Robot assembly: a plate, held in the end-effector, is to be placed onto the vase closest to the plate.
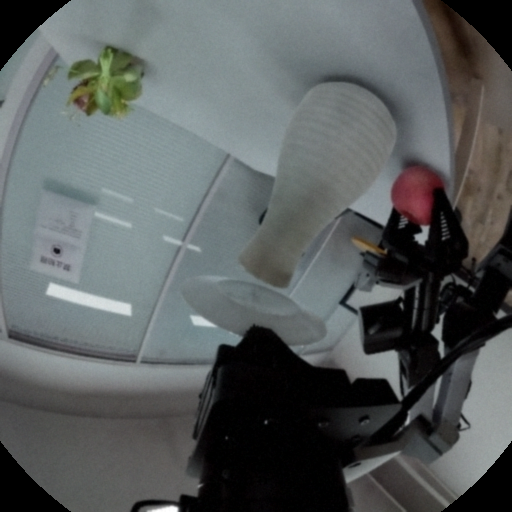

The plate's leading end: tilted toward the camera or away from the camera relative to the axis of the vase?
away
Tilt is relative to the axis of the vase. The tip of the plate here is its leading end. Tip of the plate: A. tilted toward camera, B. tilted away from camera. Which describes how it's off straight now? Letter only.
B
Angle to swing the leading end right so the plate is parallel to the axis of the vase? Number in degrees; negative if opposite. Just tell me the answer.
13
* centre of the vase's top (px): (262, 271)
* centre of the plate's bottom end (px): (258, 295)
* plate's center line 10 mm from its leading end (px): (255, 304)
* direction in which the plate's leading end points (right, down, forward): [0.30, -0.95, -0.11]
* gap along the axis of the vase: 24.6 mm
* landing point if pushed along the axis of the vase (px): (270, 275)
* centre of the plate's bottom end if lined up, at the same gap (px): (250, 291)
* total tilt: 14°
